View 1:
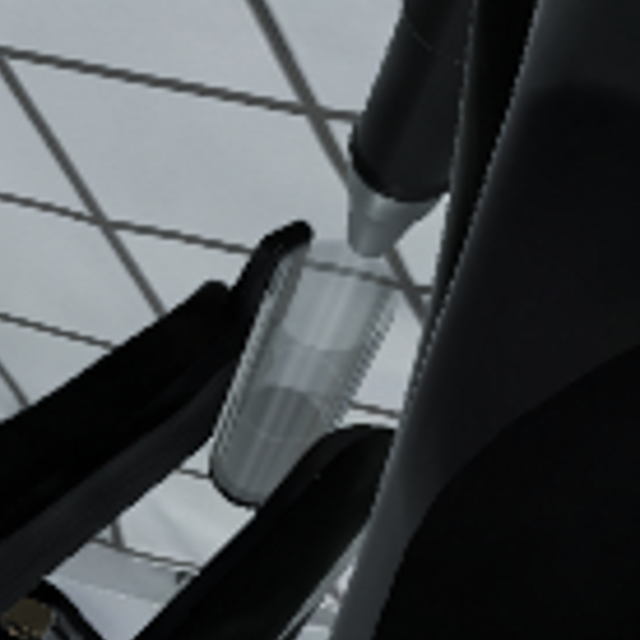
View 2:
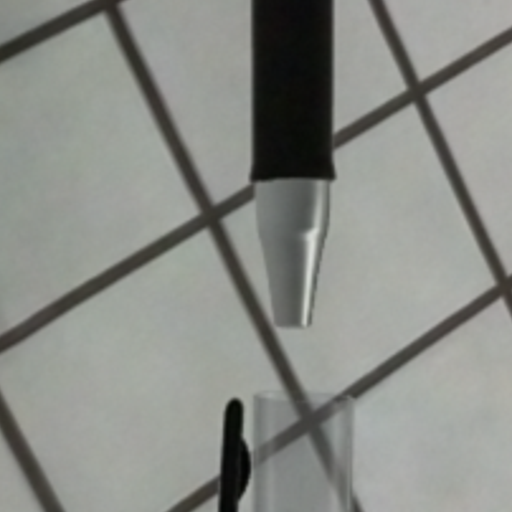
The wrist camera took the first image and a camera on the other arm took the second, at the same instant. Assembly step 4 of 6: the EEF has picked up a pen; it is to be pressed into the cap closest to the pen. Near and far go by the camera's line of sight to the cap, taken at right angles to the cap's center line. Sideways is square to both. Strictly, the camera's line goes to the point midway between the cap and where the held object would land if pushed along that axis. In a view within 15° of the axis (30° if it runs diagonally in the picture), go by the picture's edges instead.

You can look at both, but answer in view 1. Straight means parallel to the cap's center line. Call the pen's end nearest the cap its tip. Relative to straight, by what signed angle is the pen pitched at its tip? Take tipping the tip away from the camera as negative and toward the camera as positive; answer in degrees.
+2°
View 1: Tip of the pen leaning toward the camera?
Yes
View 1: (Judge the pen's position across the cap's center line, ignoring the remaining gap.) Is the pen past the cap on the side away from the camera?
Yes
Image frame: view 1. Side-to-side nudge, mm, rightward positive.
-0.9 mm
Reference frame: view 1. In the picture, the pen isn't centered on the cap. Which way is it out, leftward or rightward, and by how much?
Rightward, 0.9 mm
